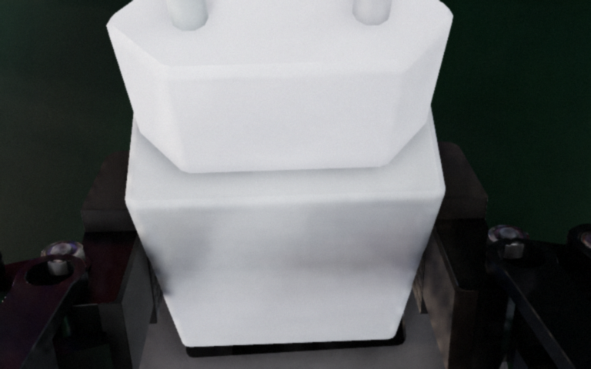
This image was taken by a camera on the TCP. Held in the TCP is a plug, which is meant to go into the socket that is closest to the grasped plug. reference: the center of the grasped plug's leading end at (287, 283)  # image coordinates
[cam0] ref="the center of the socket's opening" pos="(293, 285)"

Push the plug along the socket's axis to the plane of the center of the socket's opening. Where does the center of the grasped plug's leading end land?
(291, 294)

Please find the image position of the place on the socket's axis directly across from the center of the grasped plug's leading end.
(289, 274)

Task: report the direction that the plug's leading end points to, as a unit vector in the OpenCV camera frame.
[0.00, 0.53, 0.85]

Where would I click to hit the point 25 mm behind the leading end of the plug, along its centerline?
(285, 216)

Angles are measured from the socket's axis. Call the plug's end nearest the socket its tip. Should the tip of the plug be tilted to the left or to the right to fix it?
The tip should be tilted to the right.

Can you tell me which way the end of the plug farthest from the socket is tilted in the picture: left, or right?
Right

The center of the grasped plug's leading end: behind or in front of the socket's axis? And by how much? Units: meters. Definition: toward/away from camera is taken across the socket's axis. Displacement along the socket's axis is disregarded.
0.0016 m in front

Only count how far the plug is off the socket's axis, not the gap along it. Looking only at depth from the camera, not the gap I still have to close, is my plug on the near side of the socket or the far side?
It's on the near side.

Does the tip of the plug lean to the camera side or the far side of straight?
It leans to the far side, by 3.4°.

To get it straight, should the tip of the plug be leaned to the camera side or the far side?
Lean it 3.4° to the camera side.

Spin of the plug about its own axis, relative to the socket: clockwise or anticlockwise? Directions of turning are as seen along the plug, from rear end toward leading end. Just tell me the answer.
Anticlockwise

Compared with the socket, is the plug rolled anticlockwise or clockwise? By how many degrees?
1.7 deg anticlockwise

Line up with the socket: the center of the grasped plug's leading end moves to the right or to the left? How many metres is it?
0.0010 m right

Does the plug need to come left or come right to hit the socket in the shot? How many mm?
Right, 1.0 mm

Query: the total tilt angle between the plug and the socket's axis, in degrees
8.5
